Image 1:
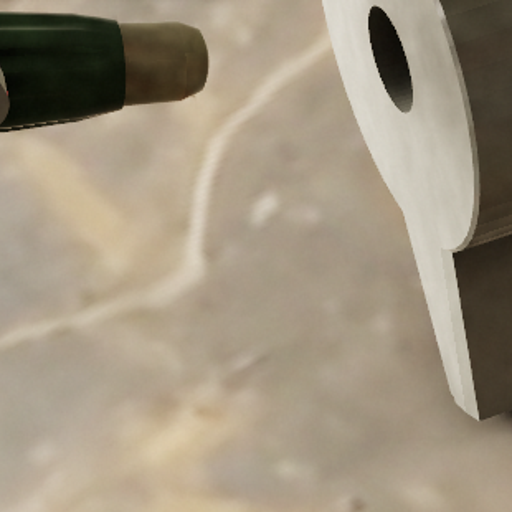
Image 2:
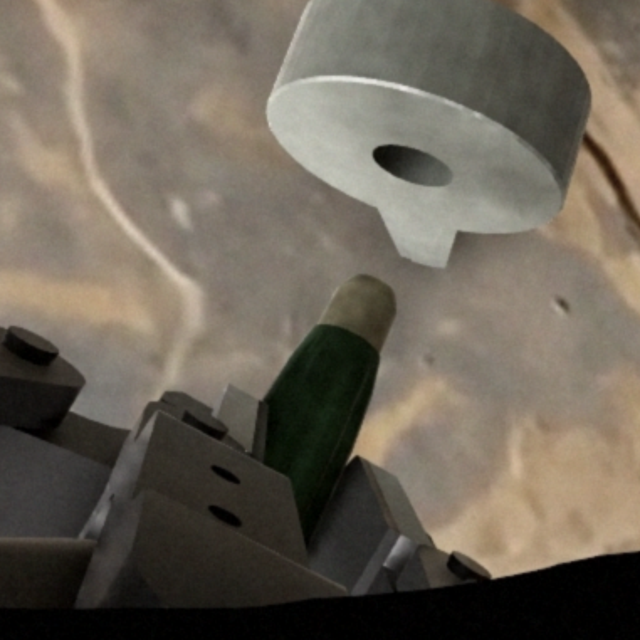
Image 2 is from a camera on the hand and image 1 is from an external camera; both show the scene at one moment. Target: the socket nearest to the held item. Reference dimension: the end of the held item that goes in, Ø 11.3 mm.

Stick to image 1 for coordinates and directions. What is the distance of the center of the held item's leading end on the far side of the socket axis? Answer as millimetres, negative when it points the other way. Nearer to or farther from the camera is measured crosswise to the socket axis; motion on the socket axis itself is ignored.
-4.8

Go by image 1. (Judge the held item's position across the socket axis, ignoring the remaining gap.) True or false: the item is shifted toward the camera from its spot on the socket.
True

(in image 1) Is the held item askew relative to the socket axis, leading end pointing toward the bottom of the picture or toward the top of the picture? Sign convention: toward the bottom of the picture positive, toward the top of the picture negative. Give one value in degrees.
14

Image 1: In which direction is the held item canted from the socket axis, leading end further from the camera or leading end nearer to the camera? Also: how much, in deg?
0°

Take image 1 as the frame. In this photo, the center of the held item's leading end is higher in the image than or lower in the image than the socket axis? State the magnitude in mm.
higher, 7.8 mm

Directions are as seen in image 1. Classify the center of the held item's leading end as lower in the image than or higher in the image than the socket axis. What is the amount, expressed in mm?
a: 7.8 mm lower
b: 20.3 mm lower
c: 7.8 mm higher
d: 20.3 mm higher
c
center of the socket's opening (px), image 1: (390, 59)
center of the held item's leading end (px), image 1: (206, 59)
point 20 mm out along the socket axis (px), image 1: (258, 101)
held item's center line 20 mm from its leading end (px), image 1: (63, 68)
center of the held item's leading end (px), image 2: (375, 284)
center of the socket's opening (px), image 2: (412, 166)
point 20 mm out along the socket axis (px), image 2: (379, 264)
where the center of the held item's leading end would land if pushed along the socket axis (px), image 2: (421, 148)
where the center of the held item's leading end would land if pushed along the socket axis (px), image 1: (383, 3)

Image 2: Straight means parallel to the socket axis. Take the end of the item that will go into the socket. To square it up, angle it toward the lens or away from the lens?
Toward the lens

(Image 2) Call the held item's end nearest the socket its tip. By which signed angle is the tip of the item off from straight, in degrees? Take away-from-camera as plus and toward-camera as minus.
+12°
